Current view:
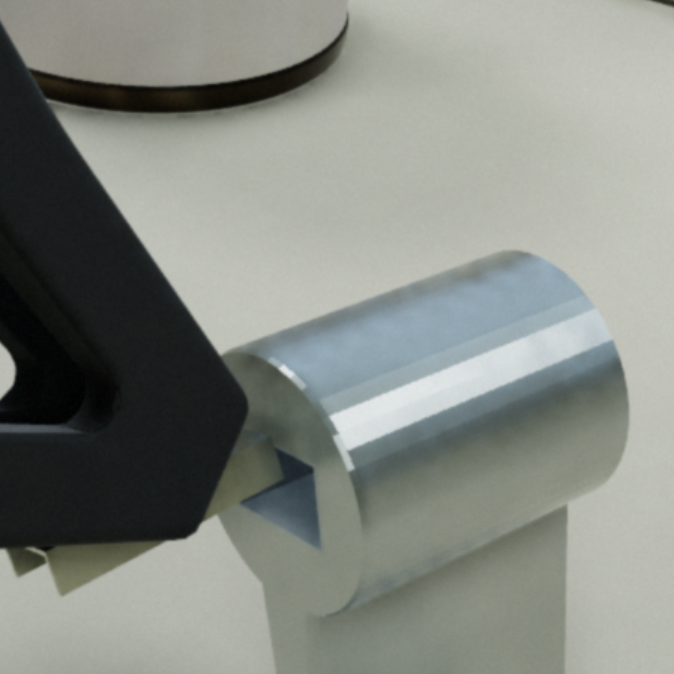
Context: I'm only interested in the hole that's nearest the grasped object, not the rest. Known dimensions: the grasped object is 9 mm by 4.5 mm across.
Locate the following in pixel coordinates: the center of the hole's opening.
(275, 486)

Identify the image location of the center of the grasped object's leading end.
(251, 450)

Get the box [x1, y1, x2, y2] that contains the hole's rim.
[230, 423, 321, 550]

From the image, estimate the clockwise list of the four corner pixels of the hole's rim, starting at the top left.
(230, 423), (313, 467), (321, 550), (240, 503)

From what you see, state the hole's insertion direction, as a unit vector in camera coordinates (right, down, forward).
[0.74, -0.36, 0.56]

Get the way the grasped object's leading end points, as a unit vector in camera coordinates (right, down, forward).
[0.73, -0.44, 0.52]

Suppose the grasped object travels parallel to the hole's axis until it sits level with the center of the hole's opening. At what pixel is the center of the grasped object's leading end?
(266, 444)

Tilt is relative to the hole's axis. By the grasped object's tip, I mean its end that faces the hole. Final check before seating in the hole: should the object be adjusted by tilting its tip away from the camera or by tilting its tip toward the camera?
It should be adjusted by tilting its tip 2° away from the camera.

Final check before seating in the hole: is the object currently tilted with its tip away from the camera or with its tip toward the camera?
It is tilted with its tip 2° toward the camera.

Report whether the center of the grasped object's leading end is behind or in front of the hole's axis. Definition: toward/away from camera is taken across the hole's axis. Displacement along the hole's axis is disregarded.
In front

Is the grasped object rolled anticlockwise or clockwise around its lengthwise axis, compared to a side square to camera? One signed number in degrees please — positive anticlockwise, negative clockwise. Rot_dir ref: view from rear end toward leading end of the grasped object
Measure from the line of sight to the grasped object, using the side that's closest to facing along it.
-22

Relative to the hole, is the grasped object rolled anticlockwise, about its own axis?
Yes

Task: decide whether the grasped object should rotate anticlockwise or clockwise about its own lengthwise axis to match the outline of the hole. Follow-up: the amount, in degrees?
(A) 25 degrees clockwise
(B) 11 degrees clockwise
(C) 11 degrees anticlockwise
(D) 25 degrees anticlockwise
B
